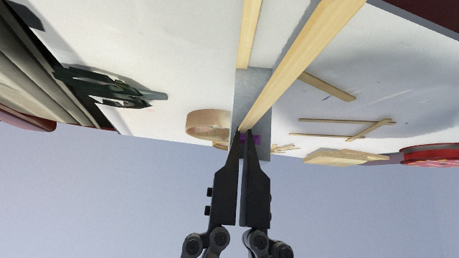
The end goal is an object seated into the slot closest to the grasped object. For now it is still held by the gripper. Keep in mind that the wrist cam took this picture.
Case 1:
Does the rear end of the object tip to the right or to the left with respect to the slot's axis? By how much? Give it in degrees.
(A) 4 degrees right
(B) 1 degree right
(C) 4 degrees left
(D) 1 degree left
A

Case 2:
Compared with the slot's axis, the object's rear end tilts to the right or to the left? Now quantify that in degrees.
Right, 4 degrees

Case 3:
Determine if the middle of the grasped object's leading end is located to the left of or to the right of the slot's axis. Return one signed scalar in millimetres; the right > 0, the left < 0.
-5.9

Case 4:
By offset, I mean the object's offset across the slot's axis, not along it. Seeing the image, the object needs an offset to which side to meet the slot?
The right

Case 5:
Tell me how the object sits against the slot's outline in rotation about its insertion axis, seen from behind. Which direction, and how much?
Counterclockwise, 20 degrees

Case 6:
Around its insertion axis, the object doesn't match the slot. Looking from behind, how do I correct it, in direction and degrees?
Clockwise by 20°

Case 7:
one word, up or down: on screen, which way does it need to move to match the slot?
down

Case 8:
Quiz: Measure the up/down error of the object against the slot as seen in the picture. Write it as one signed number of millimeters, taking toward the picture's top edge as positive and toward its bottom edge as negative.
+4.0 mm

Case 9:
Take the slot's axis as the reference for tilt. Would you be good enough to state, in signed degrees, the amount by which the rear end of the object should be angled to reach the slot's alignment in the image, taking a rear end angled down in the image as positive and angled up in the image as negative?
-2°

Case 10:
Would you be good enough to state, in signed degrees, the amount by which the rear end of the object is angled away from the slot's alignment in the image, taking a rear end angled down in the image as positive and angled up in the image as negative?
+2°

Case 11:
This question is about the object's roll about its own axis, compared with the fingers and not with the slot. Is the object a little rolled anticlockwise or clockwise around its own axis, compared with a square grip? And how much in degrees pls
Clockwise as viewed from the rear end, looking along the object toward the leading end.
Anticlockwise, 21 degrees

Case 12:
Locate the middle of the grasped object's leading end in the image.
[241, 131]

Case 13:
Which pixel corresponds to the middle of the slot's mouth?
[249, 139]

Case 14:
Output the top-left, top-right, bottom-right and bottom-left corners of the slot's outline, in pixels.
[240, 134], [259, 135], [258, 144], [239, 142]

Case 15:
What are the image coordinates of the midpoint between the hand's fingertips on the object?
[243, 124]

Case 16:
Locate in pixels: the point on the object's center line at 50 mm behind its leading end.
[259, 108]

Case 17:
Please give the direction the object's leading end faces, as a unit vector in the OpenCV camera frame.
[-0.11, 0.22, 0.97]

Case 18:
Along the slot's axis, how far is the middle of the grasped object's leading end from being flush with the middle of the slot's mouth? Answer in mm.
Hard to tell when looking along the axis: roughly 0 to 12 mm. A side view would help.

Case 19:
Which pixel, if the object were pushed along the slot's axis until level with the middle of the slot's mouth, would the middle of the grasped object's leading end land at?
[241, 133]

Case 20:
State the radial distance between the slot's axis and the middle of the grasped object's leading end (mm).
7.1 mm
